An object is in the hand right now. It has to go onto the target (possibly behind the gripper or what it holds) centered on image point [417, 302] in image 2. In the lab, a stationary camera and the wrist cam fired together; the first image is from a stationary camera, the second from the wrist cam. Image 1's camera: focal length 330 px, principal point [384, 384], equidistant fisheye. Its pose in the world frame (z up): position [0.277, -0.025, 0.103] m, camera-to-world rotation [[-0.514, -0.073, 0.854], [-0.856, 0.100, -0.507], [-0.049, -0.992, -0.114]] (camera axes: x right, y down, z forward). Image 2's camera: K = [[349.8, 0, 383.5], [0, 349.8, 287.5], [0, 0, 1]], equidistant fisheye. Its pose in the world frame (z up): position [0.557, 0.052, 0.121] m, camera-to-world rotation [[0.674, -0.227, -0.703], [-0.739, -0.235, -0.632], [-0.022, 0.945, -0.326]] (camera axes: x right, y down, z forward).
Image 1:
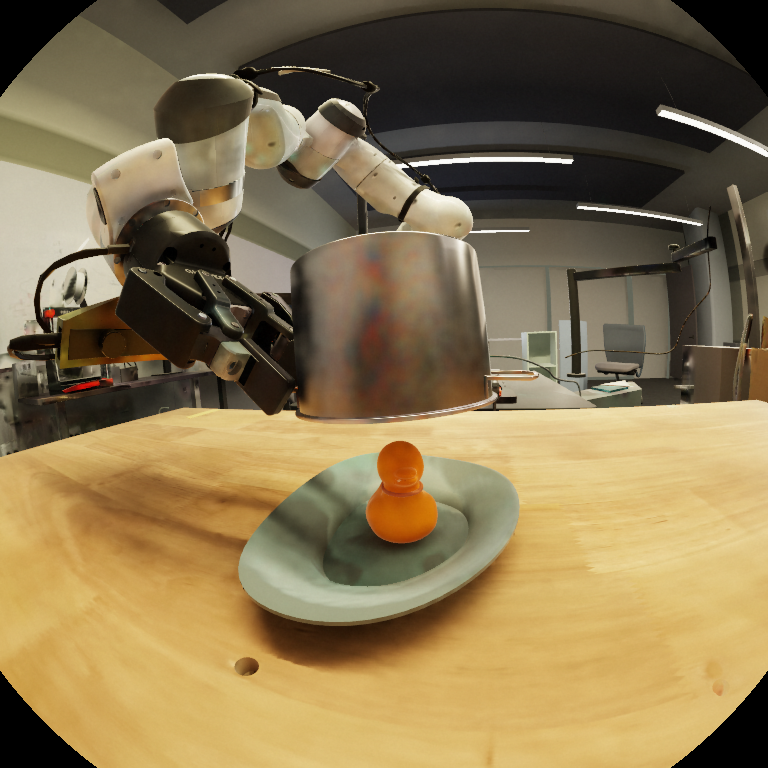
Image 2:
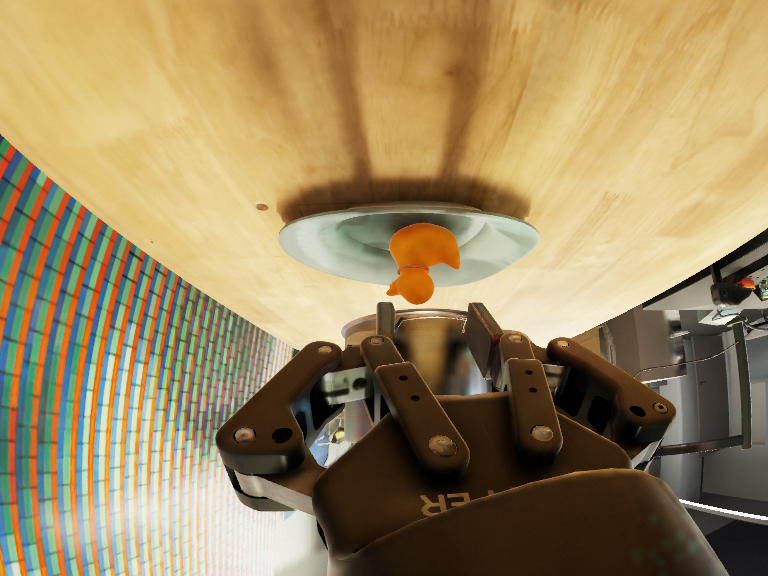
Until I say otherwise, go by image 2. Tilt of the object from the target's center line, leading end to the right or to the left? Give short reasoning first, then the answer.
Leading end at [416, 332]
20 mm back along its center line: [417, 362]
If it were straight, that would be at [416, 363]
The difference has a component of 1.2 px to the right
At about 1.6 px/mm, that's 1.2 / 1.6 = 0.7 mm
Its rear end leans asin(0.7 / 20) = 2° that way, so its leading end points to the left
Answer: Left
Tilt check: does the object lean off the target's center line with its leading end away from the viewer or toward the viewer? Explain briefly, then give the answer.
If it were straight, the object would be seen about 78° from end-on
It's seen about 75° from end-on
Its rear end leans 78 - 75 = 3° toward the viewer, so its leading end points away from the viewer
Answer: Away
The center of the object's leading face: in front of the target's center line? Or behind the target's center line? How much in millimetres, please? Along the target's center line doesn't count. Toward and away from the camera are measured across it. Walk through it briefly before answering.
Image 2: leading end at [416, 332], target at [417, 302]
Image 1: leading end at [396, 404], target at [398, 443]
Let g be the gap along the axis, d the offset away from image 2's camera, and s the offset to the right in image 2
s ≈ -0.3 mm
In image 2 it looks 18.9 mm out along the axis: 0.96 g + 0.29 d = 18.9
In image 1 it looks -0.5 mm across the axis (right is positive): 0.99 d + 0.17 s = -0.5
Solving: g = 19.8 mm, d = -0.5 mm
Answer: In front, 0.5 mm
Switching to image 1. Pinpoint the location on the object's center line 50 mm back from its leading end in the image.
[386, 301]
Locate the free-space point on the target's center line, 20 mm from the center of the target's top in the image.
[397, 404]
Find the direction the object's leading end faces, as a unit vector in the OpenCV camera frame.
[0.09, 0.99, 0.07]
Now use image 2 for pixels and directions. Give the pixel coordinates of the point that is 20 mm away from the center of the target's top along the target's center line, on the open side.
[417, 332]
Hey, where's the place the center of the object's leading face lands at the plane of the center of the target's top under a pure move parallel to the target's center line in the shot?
[416, 302]
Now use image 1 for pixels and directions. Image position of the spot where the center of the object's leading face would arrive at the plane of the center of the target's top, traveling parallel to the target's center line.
[397, 444]
